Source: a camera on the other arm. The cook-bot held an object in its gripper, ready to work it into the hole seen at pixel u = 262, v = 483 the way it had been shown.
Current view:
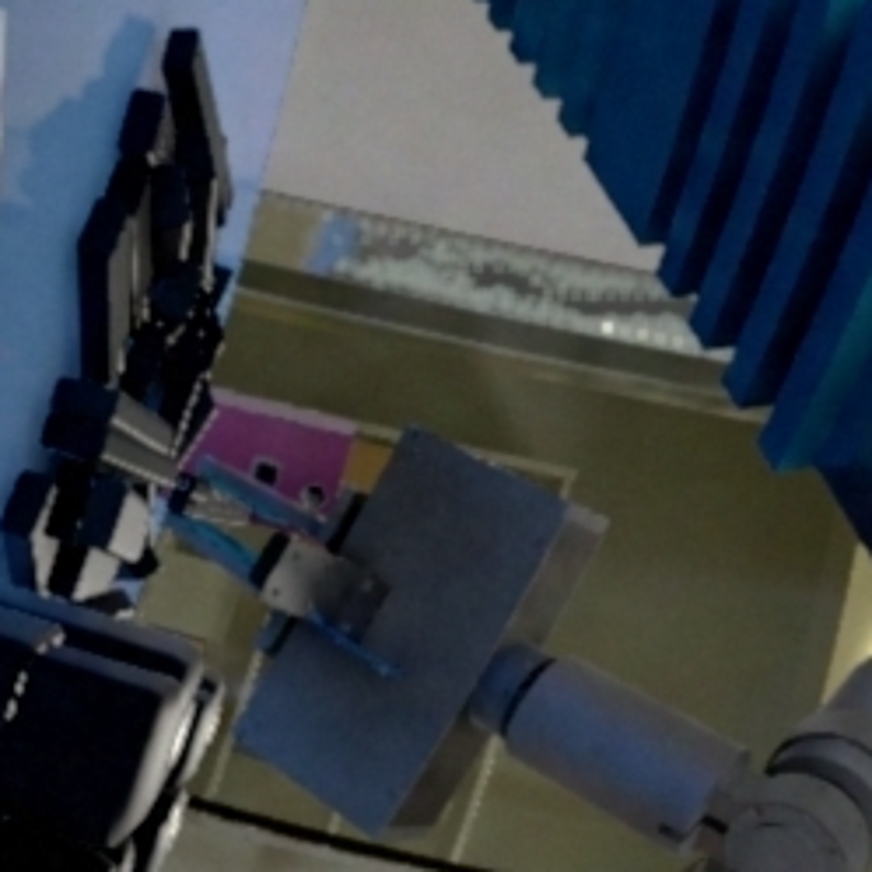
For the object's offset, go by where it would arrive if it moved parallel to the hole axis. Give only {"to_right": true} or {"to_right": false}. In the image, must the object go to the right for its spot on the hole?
{"to_right": true}
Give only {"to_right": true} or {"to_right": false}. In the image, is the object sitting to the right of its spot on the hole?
{"to_right": false}
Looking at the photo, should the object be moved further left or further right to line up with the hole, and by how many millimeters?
Further right, 8.9 mm
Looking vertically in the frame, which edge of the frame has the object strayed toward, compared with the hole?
The bottom edge
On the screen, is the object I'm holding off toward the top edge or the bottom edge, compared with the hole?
bottom
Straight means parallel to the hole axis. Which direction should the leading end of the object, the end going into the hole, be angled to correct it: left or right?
left
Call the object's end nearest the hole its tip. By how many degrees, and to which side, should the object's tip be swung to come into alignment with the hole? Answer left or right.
14 degrees, left
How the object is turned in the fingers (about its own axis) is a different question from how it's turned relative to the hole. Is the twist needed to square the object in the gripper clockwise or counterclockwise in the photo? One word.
clockwise
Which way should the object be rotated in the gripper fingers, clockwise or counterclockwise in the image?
Clockwise
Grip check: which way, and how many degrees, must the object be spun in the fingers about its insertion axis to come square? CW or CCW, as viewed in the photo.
CW 10°
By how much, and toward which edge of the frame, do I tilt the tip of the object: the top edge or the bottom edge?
16° toward the top edge
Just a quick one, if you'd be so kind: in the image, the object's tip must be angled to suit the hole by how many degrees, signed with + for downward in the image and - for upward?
-16°
